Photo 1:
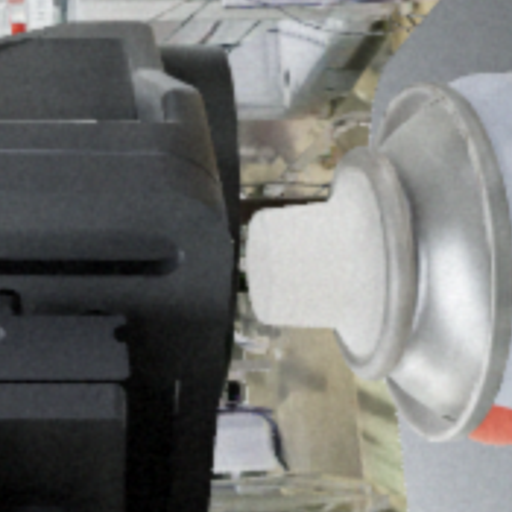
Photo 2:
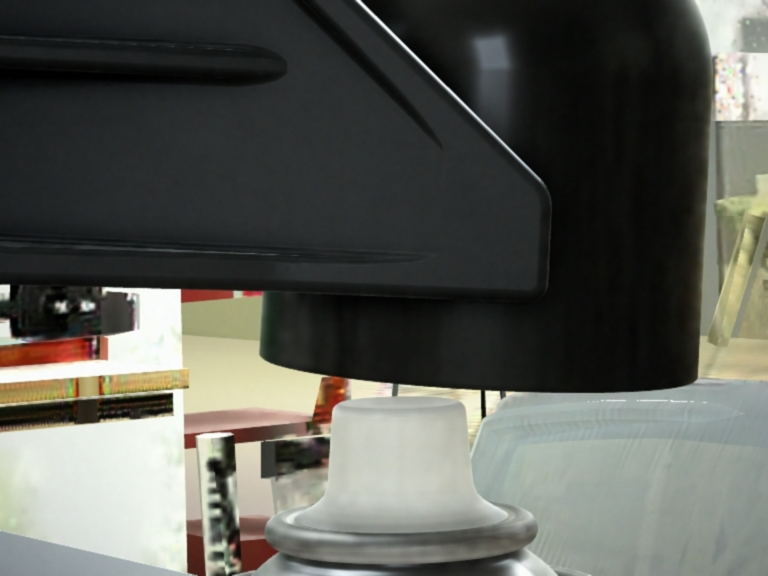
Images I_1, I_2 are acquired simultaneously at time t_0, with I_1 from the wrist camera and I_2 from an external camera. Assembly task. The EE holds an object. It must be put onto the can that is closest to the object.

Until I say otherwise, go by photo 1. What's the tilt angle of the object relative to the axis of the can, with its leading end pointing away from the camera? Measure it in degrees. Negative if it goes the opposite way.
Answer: -3

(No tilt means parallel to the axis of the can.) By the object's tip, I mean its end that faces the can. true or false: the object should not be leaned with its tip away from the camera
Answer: false

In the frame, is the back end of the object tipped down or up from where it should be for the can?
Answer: up

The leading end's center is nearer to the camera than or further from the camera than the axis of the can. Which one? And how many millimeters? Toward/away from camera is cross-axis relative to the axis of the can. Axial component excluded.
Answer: 7.5 mm further

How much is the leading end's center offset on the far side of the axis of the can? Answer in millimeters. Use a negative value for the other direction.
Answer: +7.5

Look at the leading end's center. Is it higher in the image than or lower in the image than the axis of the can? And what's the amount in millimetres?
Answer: 6.3 mm higher
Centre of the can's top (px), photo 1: (256, 268)
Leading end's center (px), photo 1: (215, 225)
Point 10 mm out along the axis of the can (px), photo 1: (186, 271)
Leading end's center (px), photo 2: (477, 365)
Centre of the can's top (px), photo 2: (397, 401)
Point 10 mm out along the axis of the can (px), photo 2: (396, 318)
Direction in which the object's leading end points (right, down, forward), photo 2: [-0.05, 1.00, 0.07]
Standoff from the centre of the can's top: 4.3 mm
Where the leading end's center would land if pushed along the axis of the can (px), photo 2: (478, 402)
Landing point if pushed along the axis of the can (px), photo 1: (244, 224)

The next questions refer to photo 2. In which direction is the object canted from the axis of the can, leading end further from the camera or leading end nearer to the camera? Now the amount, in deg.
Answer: 1° further

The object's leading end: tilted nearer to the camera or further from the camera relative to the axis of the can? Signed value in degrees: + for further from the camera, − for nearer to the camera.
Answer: +1

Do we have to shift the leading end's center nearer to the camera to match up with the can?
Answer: No
